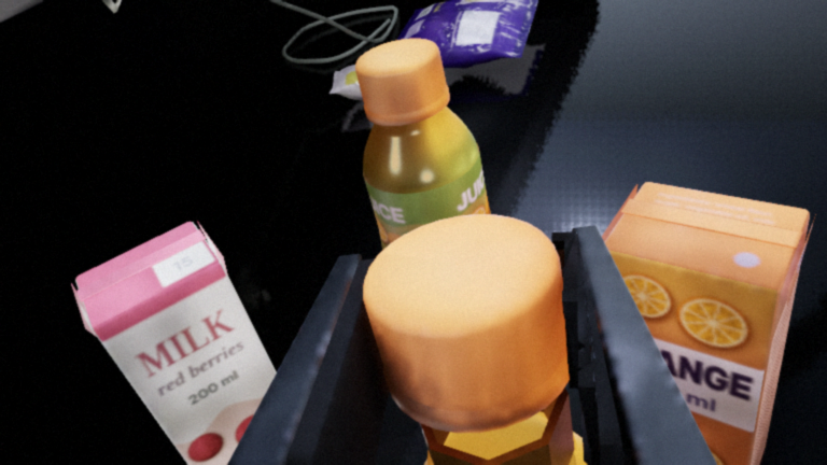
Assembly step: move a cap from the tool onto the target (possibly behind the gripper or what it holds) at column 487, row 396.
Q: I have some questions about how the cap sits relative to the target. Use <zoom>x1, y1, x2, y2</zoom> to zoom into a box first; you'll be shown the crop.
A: <zoom>390, 125, 730, 465</zoom>
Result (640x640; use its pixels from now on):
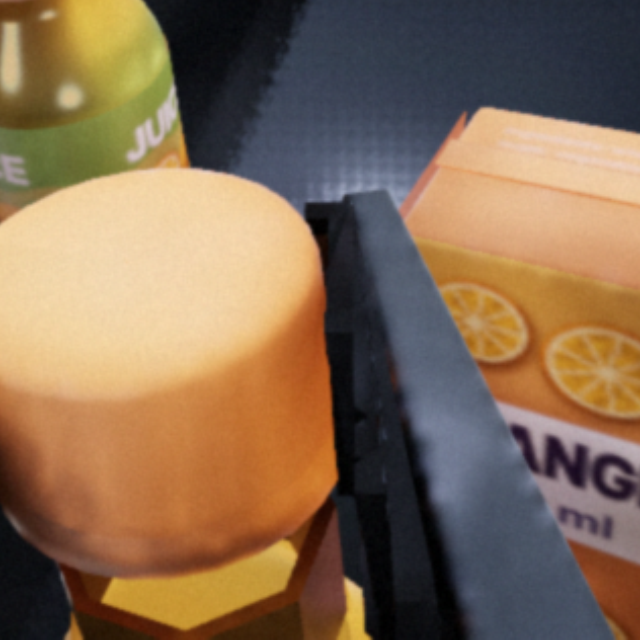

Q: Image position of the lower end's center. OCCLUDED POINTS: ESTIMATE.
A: [166, 438]

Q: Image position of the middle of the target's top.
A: [184, 511]

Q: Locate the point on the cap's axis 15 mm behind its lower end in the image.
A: [135, 302]

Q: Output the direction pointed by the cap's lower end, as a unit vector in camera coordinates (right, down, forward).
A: [0.22, 0.83, 0.52]

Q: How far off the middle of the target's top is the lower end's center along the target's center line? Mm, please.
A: 5.8 mm

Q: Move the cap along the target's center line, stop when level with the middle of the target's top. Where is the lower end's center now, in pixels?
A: [175, 480]

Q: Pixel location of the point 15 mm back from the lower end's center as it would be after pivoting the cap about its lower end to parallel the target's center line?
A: [139, 313]

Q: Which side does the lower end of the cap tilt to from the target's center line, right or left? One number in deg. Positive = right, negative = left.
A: 0

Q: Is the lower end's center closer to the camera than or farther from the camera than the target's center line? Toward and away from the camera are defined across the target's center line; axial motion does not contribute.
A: Farther

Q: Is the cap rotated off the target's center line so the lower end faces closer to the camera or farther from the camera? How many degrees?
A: Closer, 5 degrees

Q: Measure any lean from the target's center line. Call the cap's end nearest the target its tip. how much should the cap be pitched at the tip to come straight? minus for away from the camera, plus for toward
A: -5°
